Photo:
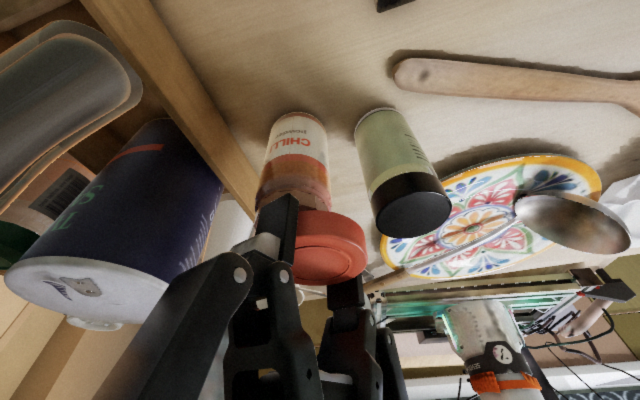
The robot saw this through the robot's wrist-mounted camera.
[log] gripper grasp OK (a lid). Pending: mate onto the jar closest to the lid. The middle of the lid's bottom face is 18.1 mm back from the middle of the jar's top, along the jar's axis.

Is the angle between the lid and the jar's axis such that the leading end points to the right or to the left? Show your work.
Leading end at [315, 241]
10 mm back along its center line: [315, 257]
If it were straight, that would be at [316, 256]
The difference has a component of 0.5 px to the left
At about 1.85 px/mm, that's 0.5 / 1.85 = 0.3 mm
Its back end leans asin(0.3 / 10) = 2° that way, so its leading end points to the right
So: Right
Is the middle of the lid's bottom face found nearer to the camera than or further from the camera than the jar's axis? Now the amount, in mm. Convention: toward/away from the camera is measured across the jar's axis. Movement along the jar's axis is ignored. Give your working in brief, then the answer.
Leading end at [315, 241], jar at [292, 228]
Gap along the axis ≈ 18.1 mm
Pushed straight on, it lands at [315, 216]
Its miss has a component of 12.1 px nearer to the camera
Scale that way ≈ 0.99 px/mm
Offset = 12.1 / 0.99 = 12.2 mm
So: Nearer, 12.2 mm
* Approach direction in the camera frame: [-0.03, -0.72, 0.69]
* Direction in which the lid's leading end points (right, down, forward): [0.00, -0.74, 0.68]
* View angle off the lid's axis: 57°
